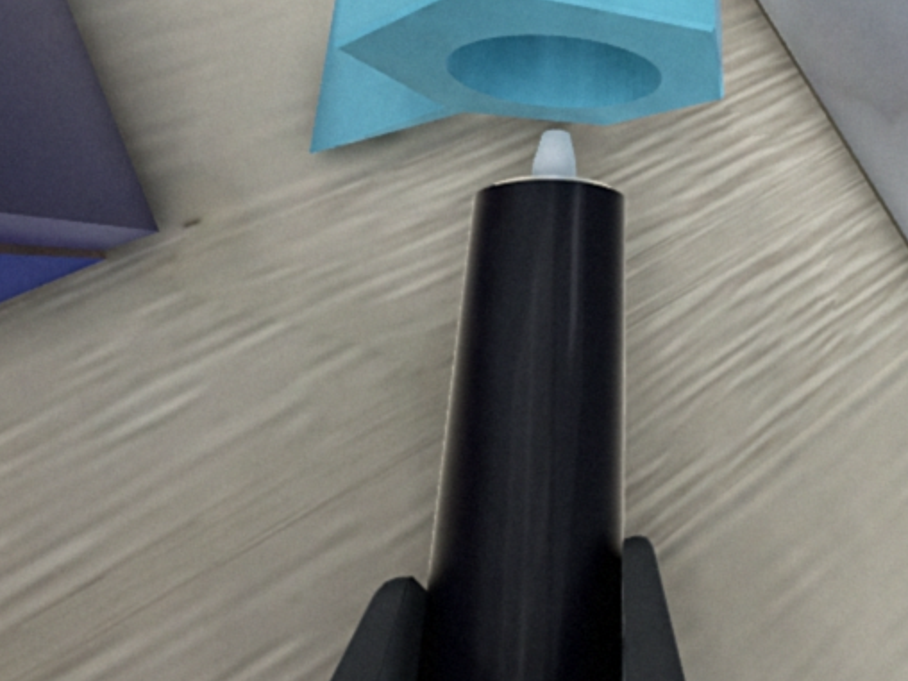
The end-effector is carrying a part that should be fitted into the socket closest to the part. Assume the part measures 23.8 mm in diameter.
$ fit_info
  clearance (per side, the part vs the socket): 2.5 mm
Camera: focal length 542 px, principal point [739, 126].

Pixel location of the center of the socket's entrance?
[560, 77]

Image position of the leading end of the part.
[556, 134]

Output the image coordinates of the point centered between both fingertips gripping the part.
[526, 567]

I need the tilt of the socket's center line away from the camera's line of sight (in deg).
70 deg

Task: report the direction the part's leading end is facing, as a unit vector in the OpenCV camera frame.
[-0.08, -0.92, 0.39]

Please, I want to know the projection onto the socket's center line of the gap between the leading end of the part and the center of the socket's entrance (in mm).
3 mm

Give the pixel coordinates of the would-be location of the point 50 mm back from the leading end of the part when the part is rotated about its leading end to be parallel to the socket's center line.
[541, 456]

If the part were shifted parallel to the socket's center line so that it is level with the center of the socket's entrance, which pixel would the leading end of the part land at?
[557, 116]

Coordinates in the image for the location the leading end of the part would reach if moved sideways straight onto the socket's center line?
[559, 99]

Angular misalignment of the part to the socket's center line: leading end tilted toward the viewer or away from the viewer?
away

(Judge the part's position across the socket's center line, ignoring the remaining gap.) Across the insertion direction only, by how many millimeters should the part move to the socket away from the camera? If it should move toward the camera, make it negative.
-20 mm
